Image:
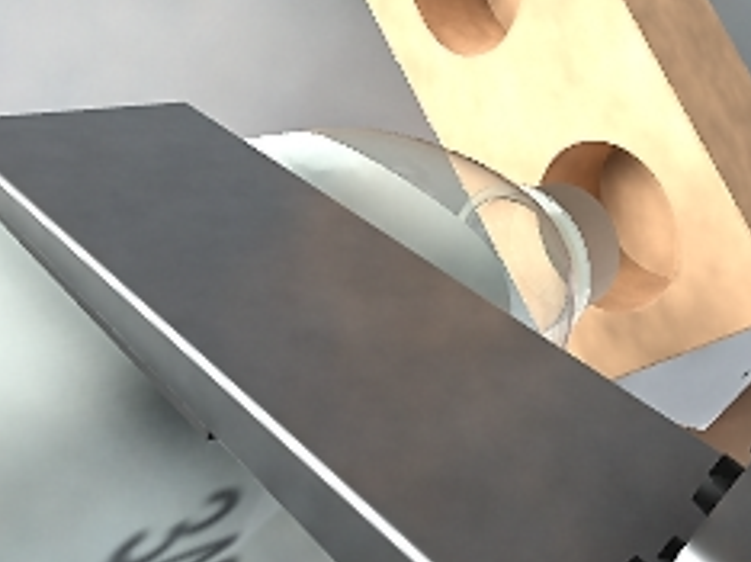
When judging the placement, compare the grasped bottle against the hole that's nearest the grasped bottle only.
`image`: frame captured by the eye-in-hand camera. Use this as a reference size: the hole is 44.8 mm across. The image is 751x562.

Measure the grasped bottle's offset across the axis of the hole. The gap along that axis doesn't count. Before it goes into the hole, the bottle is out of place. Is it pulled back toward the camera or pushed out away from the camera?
Pushed out
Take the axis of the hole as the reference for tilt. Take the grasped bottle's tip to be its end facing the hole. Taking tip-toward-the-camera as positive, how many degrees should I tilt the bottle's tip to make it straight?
10 degrees
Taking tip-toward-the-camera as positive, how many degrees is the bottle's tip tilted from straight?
-10 degrees
